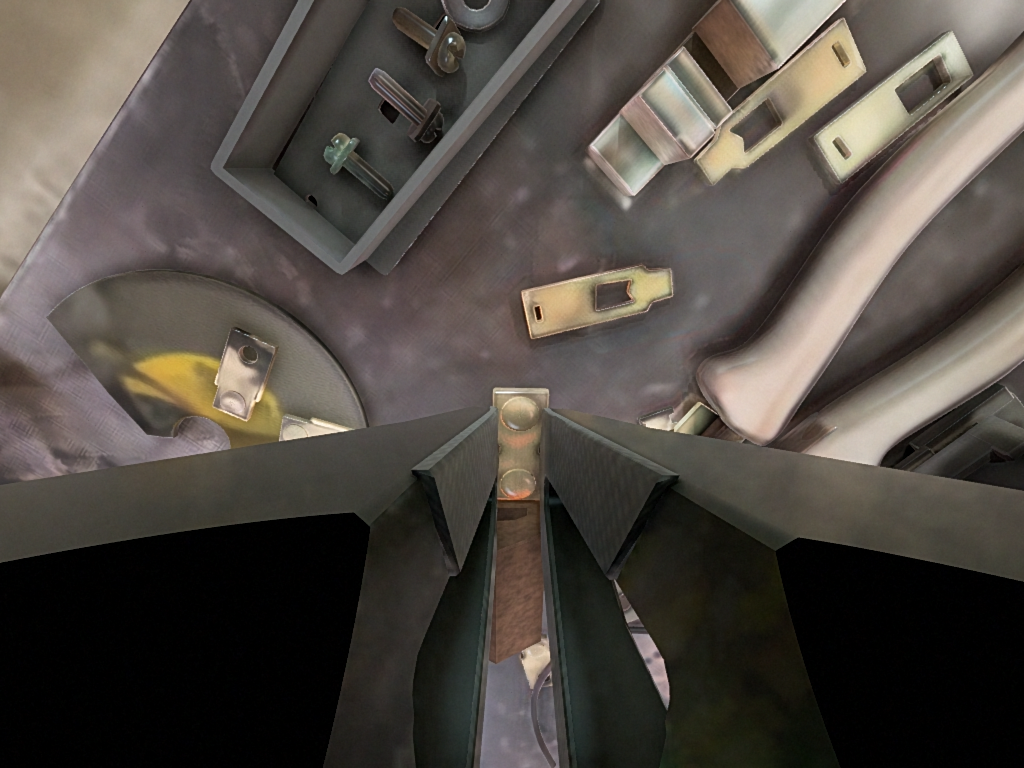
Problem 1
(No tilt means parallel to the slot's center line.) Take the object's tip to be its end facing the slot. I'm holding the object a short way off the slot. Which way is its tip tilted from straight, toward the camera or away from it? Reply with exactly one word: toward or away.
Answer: away
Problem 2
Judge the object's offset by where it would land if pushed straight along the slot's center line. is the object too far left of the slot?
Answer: no
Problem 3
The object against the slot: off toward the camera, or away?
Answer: away
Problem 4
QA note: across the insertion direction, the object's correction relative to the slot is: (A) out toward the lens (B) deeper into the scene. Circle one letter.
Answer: A
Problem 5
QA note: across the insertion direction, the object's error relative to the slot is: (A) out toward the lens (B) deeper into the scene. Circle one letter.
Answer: B
